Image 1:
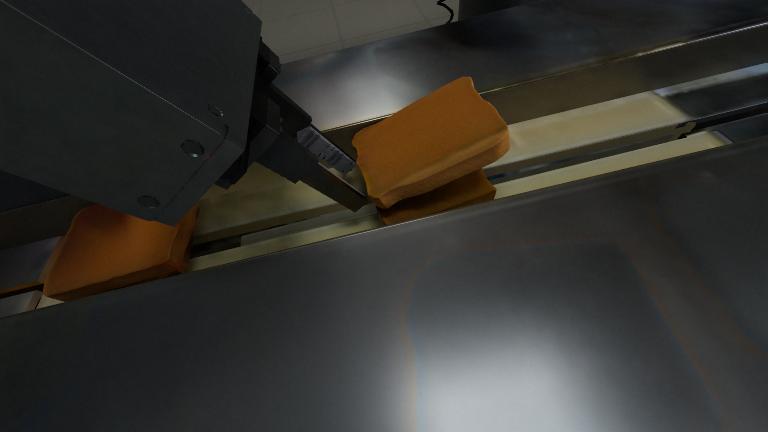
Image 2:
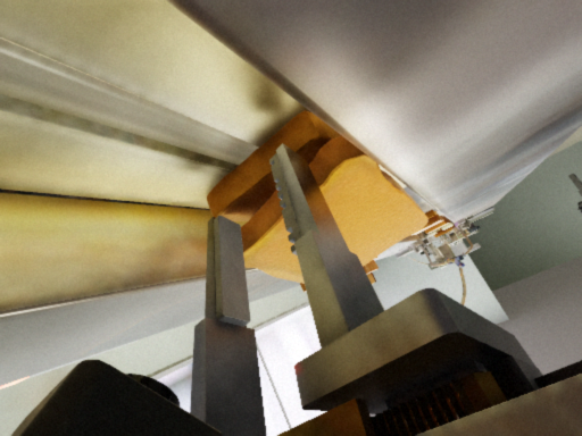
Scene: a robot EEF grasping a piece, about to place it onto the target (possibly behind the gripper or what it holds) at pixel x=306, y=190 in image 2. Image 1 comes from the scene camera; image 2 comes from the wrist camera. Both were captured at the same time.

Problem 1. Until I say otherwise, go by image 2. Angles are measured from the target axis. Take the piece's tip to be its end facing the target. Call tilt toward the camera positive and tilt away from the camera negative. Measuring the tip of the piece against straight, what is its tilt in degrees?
-18°
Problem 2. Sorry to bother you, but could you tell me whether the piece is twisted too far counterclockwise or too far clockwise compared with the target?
Clockwise
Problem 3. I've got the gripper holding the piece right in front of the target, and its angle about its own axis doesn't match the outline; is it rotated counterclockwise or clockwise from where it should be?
It's rotated 5° clockwise from where it should be.
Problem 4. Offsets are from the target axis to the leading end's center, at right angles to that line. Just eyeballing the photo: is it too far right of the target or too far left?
It's too far right.
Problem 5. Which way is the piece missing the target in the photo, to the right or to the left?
It's missing it to the right.
